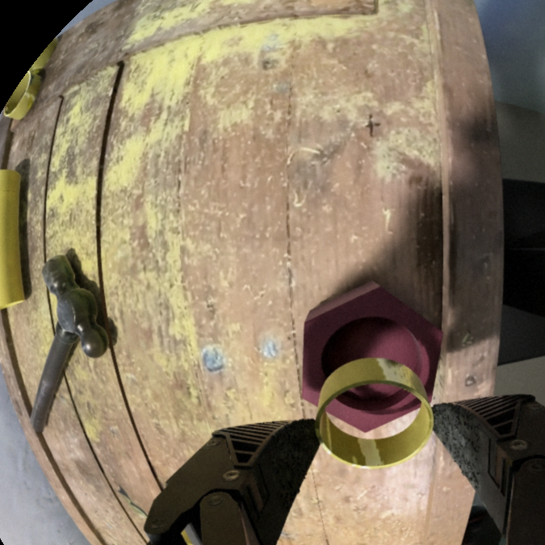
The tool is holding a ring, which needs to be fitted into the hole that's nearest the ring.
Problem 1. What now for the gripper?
Tilt the ring's back end 6° right and 6° closer to the camera, pivoting on its leading end. Shift the ring 5 mm right and 9 mm closer to the camera. Then slide it straight in.
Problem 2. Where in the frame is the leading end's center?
(373, 402)
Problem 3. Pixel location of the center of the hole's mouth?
(372, 366)
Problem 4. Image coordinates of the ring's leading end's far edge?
(385, 439)
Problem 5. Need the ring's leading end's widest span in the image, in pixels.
106 px
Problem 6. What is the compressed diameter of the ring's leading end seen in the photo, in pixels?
83 px
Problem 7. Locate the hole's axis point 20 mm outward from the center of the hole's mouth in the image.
(377, 381)
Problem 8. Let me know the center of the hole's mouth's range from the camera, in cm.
16.4 cm
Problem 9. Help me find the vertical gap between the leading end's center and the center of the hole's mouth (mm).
24 mm
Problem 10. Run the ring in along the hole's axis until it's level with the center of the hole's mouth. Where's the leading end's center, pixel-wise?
(367, 383)
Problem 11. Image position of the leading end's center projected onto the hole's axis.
(378, 384)
